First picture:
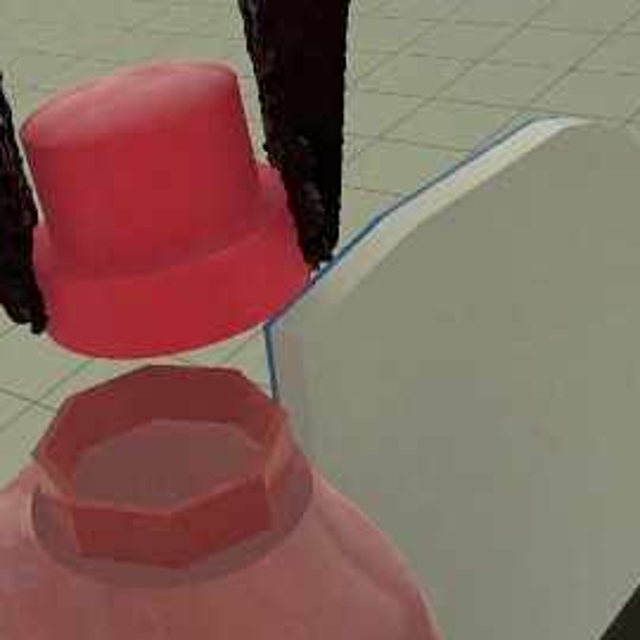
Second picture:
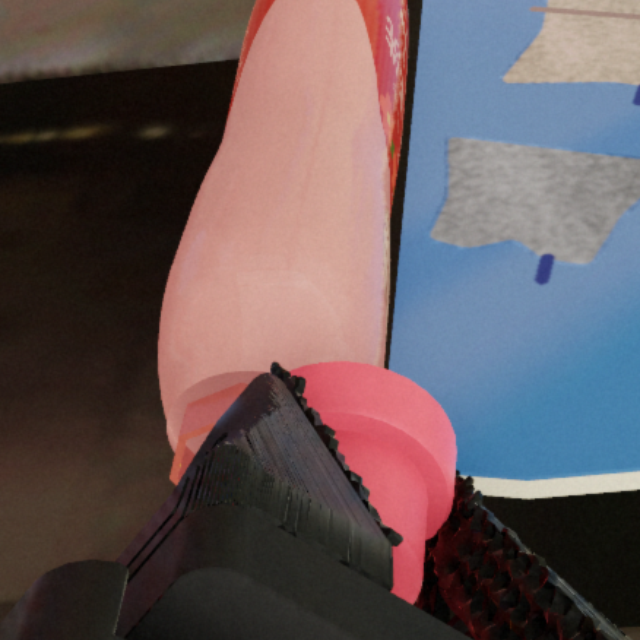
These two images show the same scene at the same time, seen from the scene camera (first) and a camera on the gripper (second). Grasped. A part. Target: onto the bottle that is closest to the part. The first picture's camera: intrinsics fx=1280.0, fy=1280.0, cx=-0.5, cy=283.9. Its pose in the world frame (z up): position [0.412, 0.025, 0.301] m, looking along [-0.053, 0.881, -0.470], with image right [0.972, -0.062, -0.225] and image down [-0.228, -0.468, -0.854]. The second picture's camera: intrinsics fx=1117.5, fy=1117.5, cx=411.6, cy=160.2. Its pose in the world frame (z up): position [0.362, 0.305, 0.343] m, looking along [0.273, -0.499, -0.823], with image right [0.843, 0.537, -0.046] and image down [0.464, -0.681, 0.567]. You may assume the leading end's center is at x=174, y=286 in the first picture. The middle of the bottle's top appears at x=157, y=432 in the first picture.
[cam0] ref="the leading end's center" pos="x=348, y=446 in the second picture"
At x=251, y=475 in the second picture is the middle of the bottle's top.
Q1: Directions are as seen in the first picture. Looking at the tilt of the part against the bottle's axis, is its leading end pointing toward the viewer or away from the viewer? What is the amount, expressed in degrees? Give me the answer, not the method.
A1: toward, 4 deg

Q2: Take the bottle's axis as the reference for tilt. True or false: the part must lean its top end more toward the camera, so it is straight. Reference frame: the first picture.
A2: True

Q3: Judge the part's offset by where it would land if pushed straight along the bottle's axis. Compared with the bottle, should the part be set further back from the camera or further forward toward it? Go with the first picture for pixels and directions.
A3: Further forward

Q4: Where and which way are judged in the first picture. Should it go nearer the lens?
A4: Yes

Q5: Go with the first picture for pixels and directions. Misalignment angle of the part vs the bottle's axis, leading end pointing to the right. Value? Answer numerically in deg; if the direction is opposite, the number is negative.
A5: 4

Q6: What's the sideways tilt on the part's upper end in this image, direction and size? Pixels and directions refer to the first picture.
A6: Left, 4°
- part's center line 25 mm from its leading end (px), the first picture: x=128, y=111
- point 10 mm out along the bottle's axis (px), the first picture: x=143, y=363
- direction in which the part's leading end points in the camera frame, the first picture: [0.29, 0.87, 0.40]
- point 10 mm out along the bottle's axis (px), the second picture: x=242, y=521
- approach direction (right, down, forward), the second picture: [0.05, -0.57, 0.82]
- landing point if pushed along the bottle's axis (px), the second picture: x=351, y=419
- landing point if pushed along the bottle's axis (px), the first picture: x=181, y=323
